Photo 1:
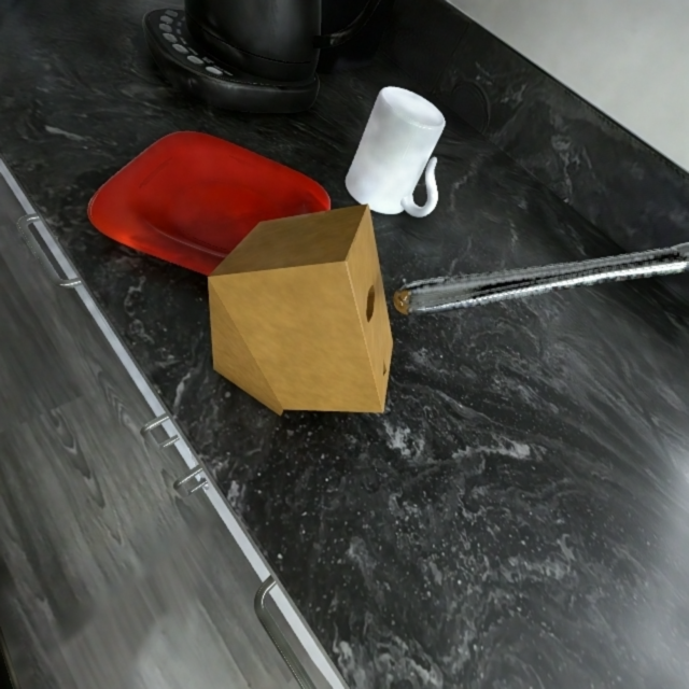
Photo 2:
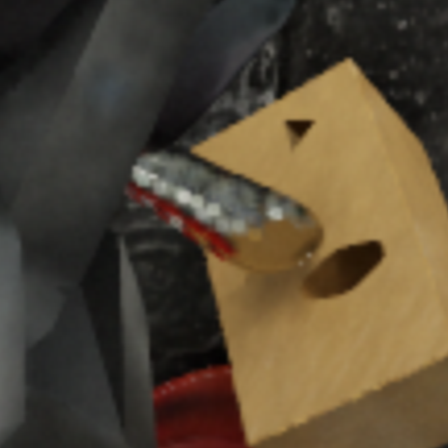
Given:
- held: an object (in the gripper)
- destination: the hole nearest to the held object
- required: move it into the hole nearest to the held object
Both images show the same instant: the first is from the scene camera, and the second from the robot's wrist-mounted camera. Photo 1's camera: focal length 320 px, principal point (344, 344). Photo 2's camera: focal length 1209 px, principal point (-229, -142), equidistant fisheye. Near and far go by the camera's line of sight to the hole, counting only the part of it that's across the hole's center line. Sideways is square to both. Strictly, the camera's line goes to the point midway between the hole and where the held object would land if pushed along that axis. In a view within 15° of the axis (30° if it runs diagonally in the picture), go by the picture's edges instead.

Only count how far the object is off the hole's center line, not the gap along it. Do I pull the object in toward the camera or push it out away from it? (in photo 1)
Pull it in toward the camera, 6.7 mm.

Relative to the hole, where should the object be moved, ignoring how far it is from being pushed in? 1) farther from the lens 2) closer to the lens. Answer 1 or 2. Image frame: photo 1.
2

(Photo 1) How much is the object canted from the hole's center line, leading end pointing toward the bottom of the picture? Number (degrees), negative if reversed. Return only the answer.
5

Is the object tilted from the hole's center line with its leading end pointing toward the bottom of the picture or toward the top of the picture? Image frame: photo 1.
down

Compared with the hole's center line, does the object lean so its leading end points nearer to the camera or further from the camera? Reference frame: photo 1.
nearer

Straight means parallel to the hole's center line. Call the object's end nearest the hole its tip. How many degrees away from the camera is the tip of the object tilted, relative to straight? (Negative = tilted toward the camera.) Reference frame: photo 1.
-5°

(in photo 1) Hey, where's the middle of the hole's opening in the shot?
(370, 303)

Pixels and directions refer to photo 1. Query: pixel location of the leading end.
(393, 301)

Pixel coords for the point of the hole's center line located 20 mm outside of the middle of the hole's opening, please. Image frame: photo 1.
(416, 299)

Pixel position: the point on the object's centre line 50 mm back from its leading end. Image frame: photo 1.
(511, 283)

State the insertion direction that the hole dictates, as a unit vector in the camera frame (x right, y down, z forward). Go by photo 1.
[-0.95, 0.03, 0.30]

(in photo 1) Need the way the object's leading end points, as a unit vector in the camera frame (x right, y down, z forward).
[-0.97, 0.12, 0.23]

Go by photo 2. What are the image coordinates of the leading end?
(302, 255)

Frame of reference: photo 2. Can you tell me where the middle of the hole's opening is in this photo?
(342, 270)

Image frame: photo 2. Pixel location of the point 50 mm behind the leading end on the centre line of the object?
(180, 187)

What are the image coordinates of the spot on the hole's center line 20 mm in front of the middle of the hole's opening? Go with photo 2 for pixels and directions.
(308, 241)

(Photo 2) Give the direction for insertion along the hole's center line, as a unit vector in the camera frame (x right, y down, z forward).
[0.70, 0.56, 0.43]

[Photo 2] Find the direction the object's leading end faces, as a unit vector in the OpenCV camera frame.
[0.78, 0.49, 0.39]

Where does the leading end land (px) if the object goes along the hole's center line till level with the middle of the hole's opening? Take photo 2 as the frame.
(318, 268)

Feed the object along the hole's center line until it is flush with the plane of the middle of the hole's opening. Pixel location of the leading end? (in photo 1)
(373, 302)

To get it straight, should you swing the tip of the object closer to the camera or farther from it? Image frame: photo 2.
farther

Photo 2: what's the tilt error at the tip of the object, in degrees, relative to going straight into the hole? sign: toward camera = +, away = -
+2°

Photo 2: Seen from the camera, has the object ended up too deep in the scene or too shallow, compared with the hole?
Too deep

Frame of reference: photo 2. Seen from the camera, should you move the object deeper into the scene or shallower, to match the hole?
Shallower
